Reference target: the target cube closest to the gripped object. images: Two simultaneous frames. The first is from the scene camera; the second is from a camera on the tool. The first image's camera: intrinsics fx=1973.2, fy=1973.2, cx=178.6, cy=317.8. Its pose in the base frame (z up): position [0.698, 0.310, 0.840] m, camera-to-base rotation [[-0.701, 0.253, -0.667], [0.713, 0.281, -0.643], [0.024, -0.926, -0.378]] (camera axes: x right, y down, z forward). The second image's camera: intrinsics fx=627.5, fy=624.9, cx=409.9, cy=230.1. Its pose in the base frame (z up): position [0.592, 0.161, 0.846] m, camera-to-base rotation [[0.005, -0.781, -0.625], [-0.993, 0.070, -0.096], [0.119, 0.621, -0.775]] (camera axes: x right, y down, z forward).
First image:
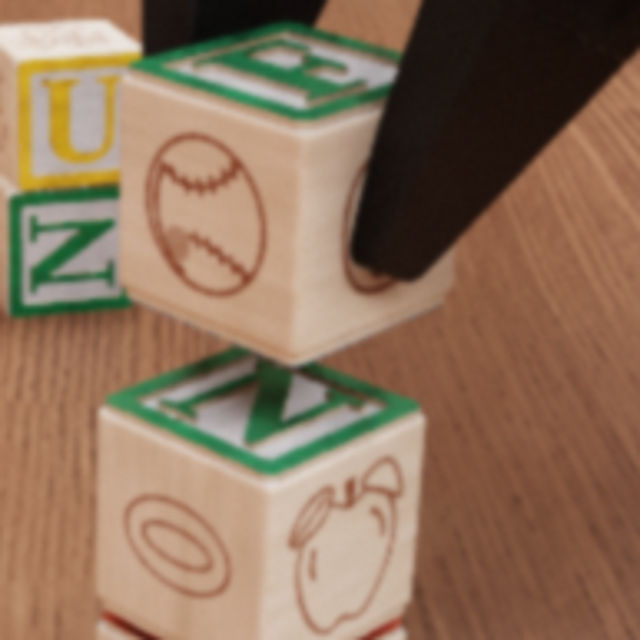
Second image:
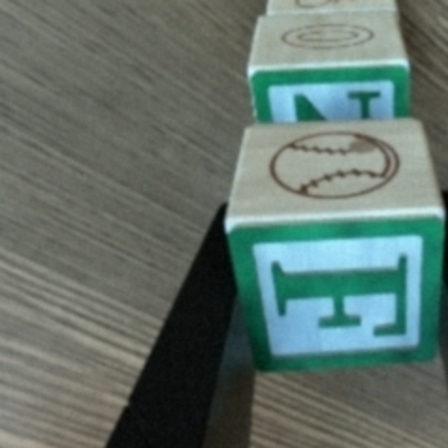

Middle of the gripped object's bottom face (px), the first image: [285, 298]
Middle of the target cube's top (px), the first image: [262, 401]
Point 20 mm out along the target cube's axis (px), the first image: [269, 251]
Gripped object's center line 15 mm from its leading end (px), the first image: [290, 184]
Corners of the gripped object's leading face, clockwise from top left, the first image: [118, 296], [278, 237], [451, 301], [293, 370]
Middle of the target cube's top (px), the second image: [335, 138]
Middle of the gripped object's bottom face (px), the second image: [339, 190]
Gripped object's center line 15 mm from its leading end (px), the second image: [340, 240]
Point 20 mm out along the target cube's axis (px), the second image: [338, 197]
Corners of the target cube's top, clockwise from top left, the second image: [248, 72], [408, 65], [408, 193], [269, 202]
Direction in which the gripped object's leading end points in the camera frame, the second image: [-0.10, -0.60, 0.79]
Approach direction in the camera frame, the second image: [-0.12, -0.62, 0.78]
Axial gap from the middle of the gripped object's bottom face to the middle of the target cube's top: 12.7 mm
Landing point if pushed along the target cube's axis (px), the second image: [337, 154]
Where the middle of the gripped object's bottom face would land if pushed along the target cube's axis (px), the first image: [280, 393]
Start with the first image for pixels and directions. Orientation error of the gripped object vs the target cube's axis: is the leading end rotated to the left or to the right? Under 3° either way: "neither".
neither
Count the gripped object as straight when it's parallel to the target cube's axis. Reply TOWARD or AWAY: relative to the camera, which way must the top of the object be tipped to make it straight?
AWAY
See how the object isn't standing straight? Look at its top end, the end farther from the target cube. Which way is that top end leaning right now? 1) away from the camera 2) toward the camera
2
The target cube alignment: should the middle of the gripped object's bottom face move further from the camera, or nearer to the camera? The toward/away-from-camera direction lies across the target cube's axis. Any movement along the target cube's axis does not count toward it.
Nearer
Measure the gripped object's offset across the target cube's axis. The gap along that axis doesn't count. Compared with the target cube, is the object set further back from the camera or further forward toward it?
Further back
